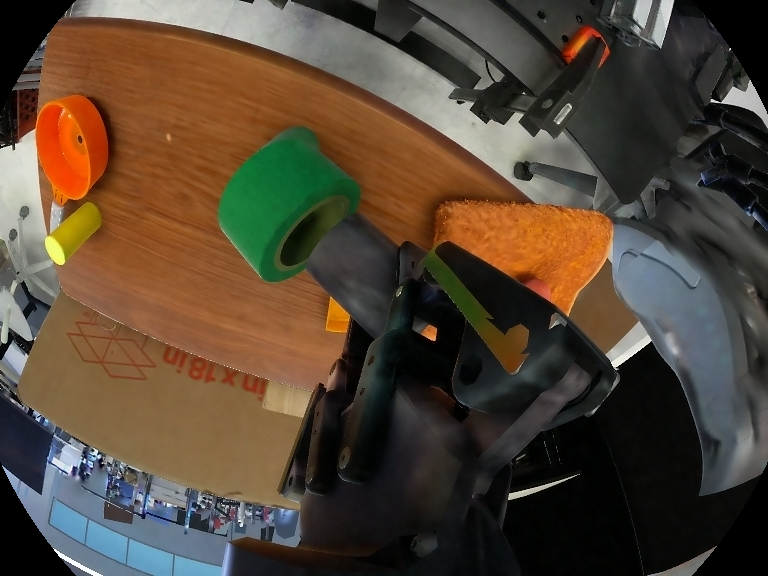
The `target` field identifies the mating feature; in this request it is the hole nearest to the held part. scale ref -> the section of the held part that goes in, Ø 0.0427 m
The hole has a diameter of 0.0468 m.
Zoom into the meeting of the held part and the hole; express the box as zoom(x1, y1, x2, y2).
zoom(230, 130, 440, 340)
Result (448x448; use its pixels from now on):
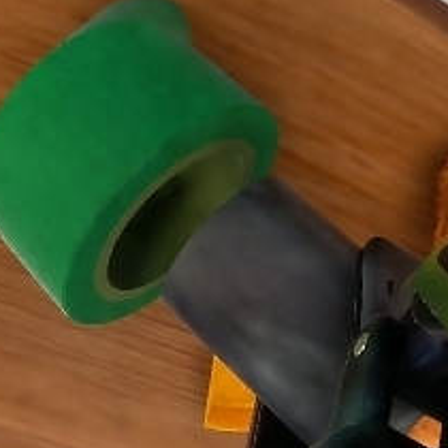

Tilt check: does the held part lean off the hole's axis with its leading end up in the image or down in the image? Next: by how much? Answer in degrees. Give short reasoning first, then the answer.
Leading end at [225, 243]
50 mm back along its center line: [374, 383]
If it were straight, that would be at [371, 386]
The difference has a component of 4.3 px up in the image
At about 4.22 px/mm, that's 4.3 / 4.22 = 1.0 mm
Its back end leans asin(1.0 / 50) = 1° that way, so its leading end points down in the image
=> Down, 1 deg

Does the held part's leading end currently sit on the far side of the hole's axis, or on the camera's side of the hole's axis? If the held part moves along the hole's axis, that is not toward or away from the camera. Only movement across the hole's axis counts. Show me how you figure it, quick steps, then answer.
Leading end at [225, 243], hole at [178, 223]
Gap along the axis ≈ 13.9 mm
Pushed straight in, it lands at [188, 207]
Its miss has a component of 4.1 px towards the camera
Scale that way ≈ 1.48 px/mm
Offset = 4.1 / 1.48 = 2.8 mm
=> Camera's side

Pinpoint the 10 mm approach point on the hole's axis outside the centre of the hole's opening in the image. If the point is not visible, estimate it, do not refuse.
[204, 249]

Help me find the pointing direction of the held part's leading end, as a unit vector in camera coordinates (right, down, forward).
[-0.73, -0.68, 0.08]
